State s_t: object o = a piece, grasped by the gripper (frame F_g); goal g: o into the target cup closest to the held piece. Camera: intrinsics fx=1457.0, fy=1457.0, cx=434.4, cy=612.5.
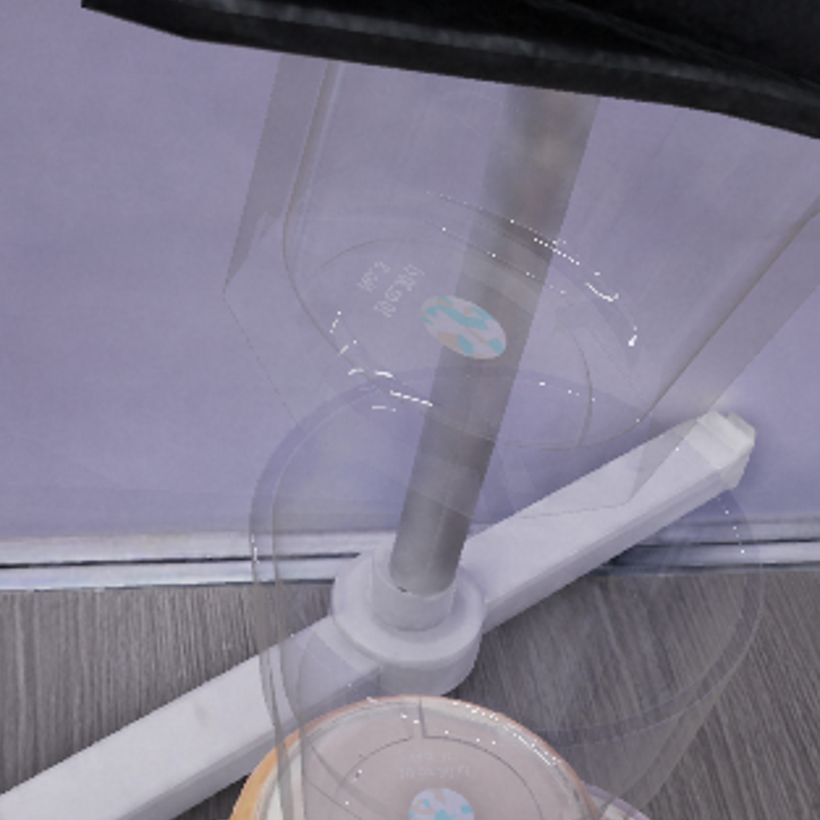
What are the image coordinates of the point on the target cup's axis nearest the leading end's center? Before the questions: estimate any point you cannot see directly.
(548, 380)

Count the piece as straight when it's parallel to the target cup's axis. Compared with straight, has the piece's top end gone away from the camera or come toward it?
Away

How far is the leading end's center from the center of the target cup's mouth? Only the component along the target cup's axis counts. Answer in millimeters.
33 mm

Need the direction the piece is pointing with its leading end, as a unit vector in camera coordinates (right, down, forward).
[-0.38, 0.63, 0.67]

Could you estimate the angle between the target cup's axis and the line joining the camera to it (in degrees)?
44.4

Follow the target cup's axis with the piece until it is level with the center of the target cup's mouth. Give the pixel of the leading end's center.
(419, 513)

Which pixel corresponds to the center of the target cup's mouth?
(510, 534)

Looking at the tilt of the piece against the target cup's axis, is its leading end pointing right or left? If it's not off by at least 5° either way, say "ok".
Left

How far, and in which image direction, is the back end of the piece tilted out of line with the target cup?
14.4° to the right

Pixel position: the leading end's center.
(448, 357)
